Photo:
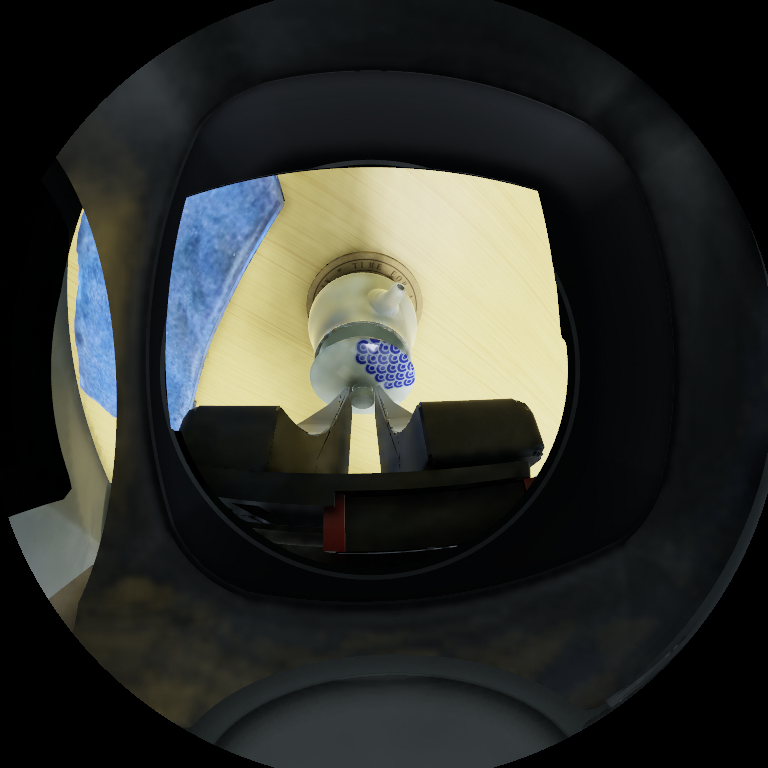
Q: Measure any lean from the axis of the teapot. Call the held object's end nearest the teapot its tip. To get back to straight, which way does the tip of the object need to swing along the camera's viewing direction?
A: Away from the camera
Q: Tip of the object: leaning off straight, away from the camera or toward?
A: Toward
